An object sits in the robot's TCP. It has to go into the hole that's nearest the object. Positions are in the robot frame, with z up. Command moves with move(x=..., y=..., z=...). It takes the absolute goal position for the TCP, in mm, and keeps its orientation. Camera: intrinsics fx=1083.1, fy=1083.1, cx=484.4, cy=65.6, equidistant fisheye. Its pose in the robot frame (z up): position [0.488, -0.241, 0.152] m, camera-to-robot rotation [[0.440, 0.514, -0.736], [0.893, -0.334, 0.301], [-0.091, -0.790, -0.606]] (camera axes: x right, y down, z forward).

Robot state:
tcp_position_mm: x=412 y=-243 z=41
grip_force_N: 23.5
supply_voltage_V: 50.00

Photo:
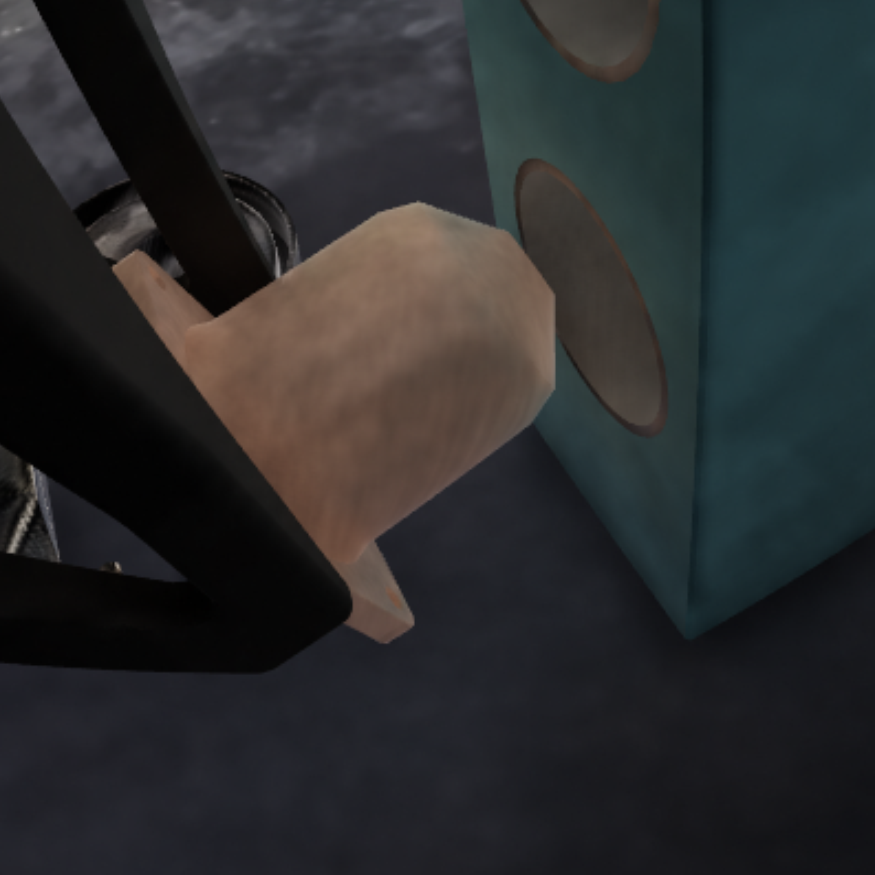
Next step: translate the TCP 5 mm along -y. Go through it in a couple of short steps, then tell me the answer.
Now at x=412 y=-243 z=41
Move by x=0 y=-5 z=0
x: 412 + 0 = 412
y: -243 - 5 = -248
z: 41 + 0 = 41
=> move(x=412, y=-248, z=41)
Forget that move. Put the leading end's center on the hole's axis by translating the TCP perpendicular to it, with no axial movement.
move(x=417, y=-243, z=37)
